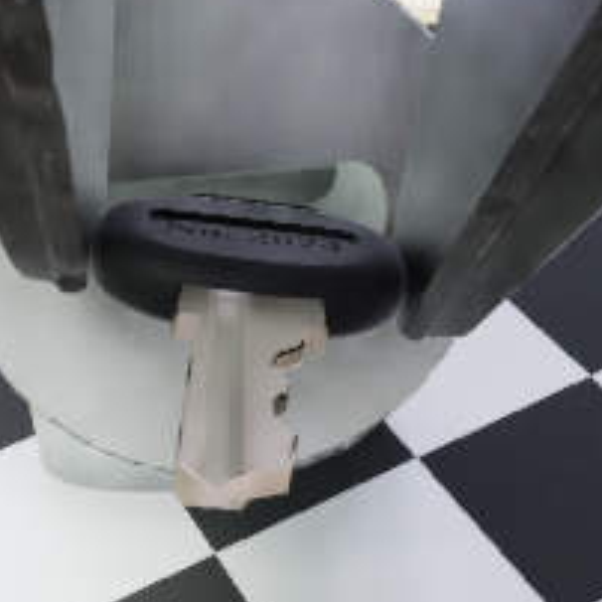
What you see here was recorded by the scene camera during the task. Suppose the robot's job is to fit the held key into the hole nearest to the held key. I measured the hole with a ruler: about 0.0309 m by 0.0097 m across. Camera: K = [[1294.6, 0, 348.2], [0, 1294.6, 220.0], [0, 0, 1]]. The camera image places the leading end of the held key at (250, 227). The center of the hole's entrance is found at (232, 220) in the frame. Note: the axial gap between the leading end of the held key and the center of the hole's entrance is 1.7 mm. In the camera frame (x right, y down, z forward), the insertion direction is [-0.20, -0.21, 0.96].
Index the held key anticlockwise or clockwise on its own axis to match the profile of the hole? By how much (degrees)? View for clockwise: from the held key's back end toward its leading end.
11° anticlockwise

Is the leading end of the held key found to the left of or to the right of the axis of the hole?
Right

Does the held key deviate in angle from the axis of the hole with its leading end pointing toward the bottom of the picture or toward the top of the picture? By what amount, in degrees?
1° down

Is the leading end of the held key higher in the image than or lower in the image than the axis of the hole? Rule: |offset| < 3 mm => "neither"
neither

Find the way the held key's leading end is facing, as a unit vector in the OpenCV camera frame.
[-0.07, -0.20, 0.98]

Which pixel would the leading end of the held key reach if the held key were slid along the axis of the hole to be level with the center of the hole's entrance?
(248, 223)

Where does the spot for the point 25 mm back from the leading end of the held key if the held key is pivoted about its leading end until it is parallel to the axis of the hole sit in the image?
(290, 296)

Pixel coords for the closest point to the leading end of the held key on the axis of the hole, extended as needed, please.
(234, 224)
